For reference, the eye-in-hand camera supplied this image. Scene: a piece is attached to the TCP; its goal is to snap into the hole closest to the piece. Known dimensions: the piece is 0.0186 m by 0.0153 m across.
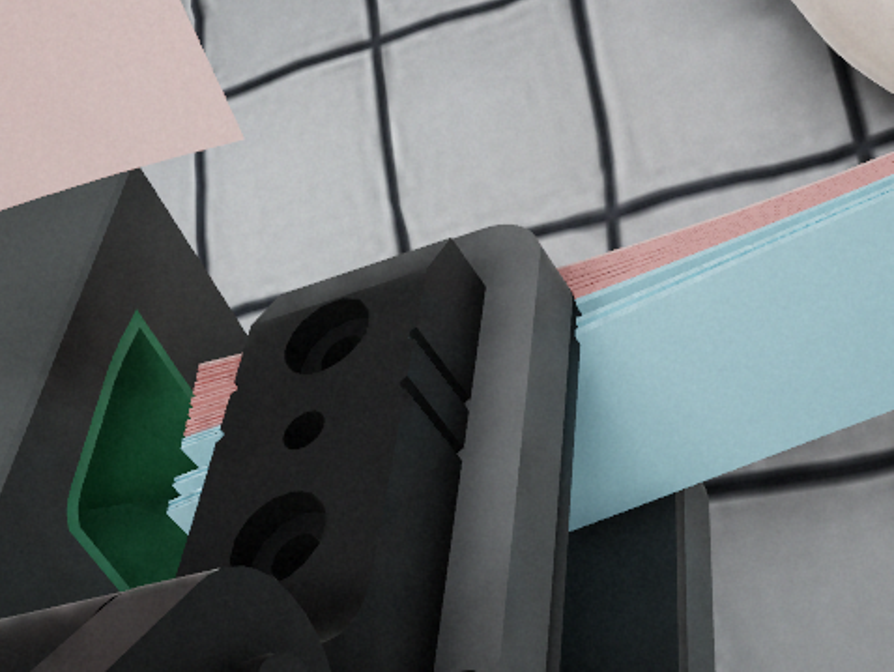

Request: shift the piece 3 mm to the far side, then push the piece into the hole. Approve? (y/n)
No. Swing the piece's tail end 8.2 degrees toward the bottom of the picture and 2.9 degrees to the far side, pivoting on its leading end. Then make that move, and slide it straight in.

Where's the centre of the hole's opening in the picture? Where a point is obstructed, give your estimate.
(171, 500)

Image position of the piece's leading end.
(237, 498)

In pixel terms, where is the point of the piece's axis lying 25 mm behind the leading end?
(501, 410)

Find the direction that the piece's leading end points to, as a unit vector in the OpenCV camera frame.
[-0.84, 0.35, 0.41]

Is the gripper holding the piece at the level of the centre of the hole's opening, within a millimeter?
No

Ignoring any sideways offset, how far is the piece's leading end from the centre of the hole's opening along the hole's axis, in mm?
8 mm

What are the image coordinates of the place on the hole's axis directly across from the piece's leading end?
(250, 488)

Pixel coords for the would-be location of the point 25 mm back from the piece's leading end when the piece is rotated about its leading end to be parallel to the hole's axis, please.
(518, 454)

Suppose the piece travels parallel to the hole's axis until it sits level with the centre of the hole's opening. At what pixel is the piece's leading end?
(157, 510)

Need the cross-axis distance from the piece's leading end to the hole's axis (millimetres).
3
